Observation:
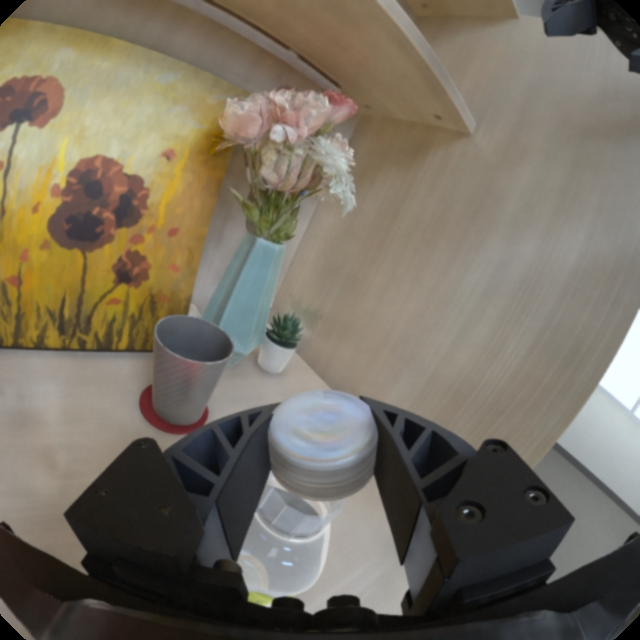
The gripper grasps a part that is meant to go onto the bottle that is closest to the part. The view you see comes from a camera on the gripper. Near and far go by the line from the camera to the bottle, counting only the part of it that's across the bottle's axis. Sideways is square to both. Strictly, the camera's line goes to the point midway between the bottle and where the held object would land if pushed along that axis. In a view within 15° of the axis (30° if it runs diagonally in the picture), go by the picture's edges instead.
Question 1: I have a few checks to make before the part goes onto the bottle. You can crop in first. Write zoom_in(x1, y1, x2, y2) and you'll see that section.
zoom_in(230, 370, 430, 570)
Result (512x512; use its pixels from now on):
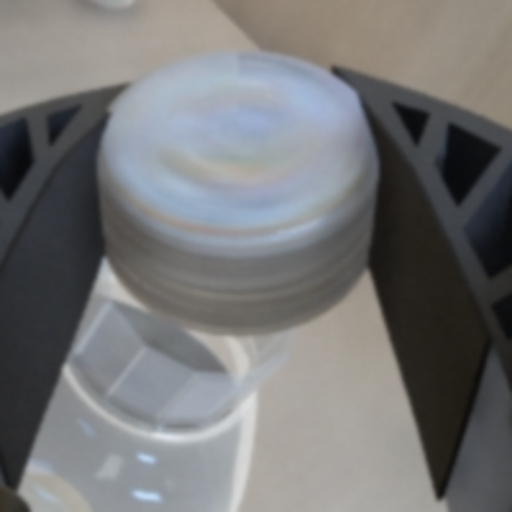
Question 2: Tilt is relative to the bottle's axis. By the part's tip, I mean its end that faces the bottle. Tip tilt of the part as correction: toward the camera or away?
As correction, the tip should be tilted 13° toward the camera.
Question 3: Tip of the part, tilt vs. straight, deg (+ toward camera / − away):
-13°
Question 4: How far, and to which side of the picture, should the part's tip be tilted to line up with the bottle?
21° to the left
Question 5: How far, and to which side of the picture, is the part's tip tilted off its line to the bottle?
21° to the right
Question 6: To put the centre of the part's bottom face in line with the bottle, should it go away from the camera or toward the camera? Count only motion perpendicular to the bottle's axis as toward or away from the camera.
toward
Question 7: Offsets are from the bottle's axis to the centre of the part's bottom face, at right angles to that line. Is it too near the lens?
No
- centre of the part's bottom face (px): [238, 227]
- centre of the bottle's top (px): [202, 289]
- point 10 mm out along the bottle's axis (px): [229, 254]
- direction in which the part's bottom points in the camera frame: [0.00, 0.92, 0.39]
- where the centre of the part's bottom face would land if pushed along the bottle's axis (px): [200, 279]
